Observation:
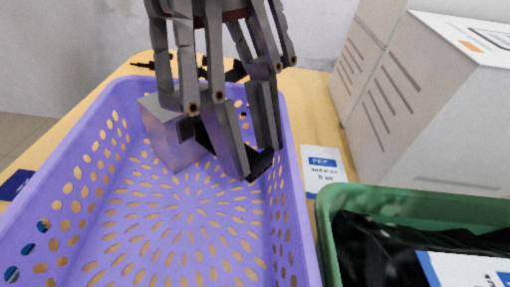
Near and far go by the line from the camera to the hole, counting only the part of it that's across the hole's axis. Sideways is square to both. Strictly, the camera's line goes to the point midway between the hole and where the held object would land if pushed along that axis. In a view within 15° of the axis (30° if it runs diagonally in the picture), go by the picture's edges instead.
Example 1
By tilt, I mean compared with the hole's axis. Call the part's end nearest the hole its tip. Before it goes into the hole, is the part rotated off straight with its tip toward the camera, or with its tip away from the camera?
It's rotated with its tip away from the camera.
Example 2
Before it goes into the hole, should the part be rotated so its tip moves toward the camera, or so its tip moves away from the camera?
It should be rotated so its tip moves toward the camera.
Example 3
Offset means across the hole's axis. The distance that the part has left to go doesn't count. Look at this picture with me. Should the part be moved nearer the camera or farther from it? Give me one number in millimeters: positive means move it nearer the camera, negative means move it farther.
+11.8 mm
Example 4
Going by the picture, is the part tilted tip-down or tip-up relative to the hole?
tip-down
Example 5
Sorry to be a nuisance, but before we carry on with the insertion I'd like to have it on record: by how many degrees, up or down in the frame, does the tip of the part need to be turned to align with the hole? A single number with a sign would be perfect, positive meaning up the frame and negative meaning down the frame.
+2°
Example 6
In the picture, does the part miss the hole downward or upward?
It misses upward in the picture.
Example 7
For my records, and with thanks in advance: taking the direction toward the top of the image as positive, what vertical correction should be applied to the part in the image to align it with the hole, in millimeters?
-6.2 mm
